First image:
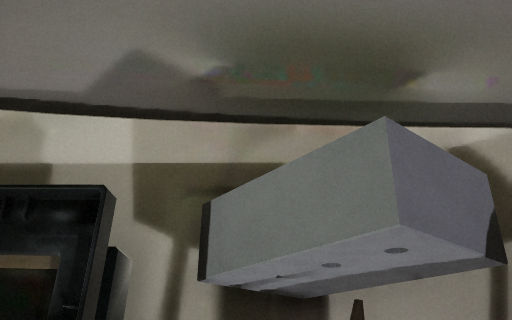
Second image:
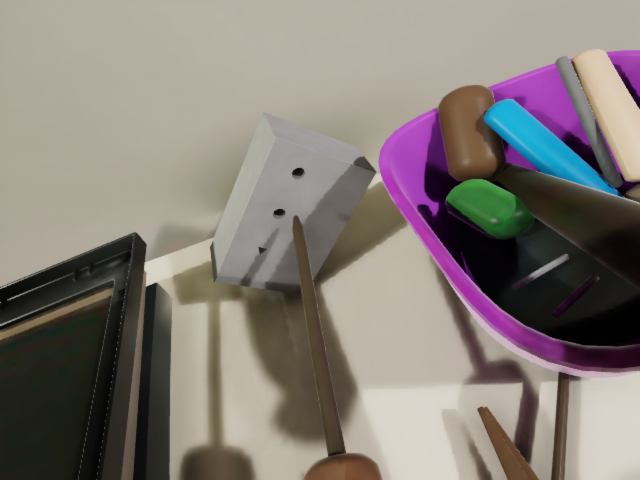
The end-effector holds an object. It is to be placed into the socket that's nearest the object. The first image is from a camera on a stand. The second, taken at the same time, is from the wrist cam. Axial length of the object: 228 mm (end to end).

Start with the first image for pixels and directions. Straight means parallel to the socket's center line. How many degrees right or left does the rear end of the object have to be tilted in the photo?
9.0° right.
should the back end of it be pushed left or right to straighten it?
right
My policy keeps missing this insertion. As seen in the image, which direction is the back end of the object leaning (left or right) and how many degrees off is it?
Left, 9.0 degrees
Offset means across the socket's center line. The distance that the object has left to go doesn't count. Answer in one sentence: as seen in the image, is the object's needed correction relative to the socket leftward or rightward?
Its needed correction is leftward.
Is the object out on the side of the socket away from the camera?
No
